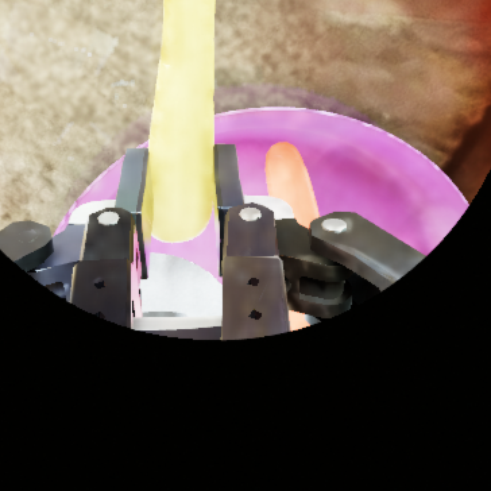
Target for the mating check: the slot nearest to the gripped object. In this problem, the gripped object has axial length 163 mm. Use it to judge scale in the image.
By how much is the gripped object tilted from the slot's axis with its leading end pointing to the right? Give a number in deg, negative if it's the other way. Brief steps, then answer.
Leading end at (176, 241)
50 mm back along its center line: (177, 121)
If it were straight, that would be at (190, 127)
The difference has a component of 12.9 px to the left
At about 3.57 px/mm, that's 12.9 / 3.57 = 3.6 mm
Its tail end leans asin(3.6 / 50) = 4° that way, so its leading end points to the right
Answer: 4
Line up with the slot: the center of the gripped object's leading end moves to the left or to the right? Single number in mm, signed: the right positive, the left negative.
-5.0
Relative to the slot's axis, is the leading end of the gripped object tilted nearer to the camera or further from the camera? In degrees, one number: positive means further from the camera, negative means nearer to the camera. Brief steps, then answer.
If it were straight, the gripped object would be seen about 40° from end-on
It's seen about 42° from end-on
Its tail end leans 42 - 40 = 2° further from the camera, so its leading end points nearer to the camera
Answer: -2
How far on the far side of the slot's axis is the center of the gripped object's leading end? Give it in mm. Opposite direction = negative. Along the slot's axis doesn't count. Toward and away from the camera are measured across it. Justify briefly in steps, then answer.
Leading end at (176, 241), slot at (153, 319)
Gap along the axis ≈ 18.6 mm
Pushed straight in, it lands at (172, 274)
Its miss has a component of 47.4 px further from the camera
Scale that way ≈ 2.43 px/mm
Offset = 47.4 / 2.43 = 19.5 mm
Answer: 19.5
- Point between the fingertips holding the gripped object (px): (179, 177)
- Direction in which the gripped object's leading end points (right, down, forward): [0.02, 0.74, 0.67]
